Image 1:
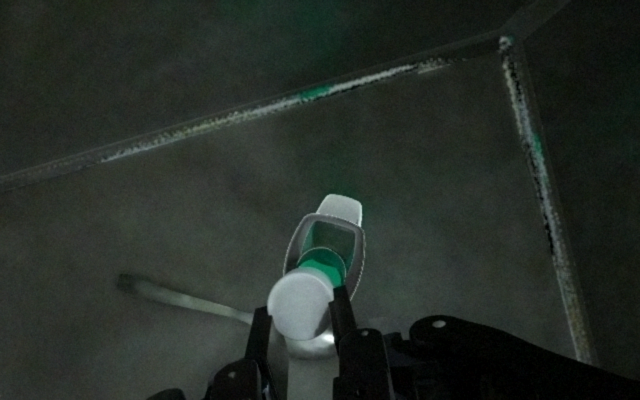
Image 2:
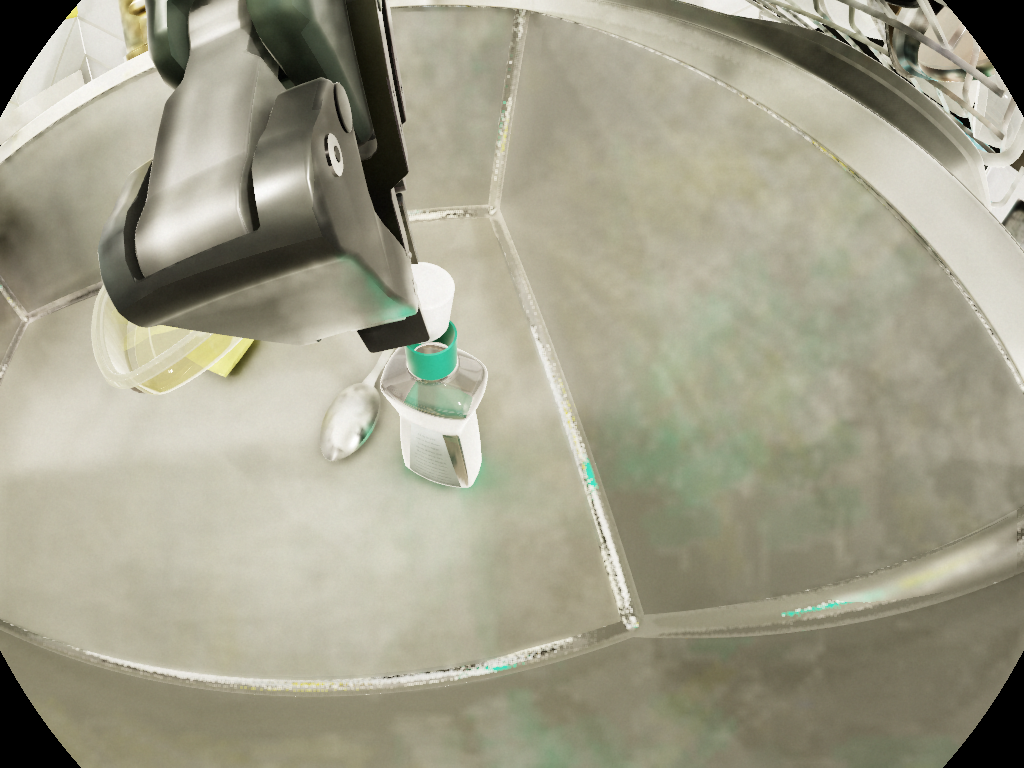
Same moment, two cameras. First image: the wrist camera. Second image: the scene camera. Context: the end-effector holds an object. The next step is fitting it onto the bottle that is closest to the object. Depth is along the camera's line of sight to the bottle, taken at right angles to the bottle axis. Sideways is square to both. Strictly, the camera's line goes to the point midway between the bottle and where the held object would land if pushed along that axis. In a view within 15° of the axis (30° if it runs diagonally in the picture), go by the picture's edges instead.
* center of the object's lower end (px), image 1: [306, 297]
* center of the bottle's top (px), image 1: [317, 282]
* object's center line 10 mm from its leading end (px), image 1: [303, 302]
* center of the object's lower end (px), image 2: [417, 318]
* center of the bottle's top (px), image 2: [429, 334]
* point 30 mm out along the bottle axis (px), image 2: [425, 271]
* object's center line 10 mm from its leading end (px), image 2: [419, 300]
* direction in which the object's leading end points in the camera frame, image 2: [-0.24, 0.53, 0.82]
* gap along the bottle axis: 3.7 mm
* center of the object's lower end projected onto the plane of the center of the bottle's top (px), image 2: [418, 325]
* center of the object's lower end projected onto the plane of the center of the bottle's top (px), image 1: [307, 295]

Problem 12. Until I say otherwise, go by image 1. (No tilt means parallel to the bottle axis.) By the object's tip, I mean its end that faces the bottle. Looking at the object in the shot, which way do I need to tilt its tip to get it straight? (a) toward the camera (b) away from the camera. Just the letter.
a

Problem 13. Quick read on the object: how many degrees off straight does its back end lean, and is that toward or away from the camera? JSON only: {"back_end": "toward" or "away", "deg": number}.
{"back_end": "toward", "deg": 7}

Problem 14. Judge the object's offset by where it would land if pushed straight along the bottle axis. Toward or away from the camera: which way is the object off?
Away from the camera

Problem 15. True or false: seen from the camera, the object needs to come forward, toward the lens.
True

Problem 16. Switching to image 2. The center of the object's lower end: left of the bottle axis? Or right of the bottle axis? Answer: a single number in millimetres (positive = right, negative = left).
-4.0

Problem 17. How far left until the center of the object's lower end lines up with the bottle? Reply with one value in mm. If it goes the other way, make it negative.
-4.0

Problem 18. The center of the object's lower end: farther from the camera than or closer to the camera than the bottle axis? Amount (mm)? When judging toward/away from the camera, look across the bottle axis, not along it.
4.9 mm farther

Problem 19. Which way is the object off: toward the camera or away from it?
Away from the camera, 4.9 mm.
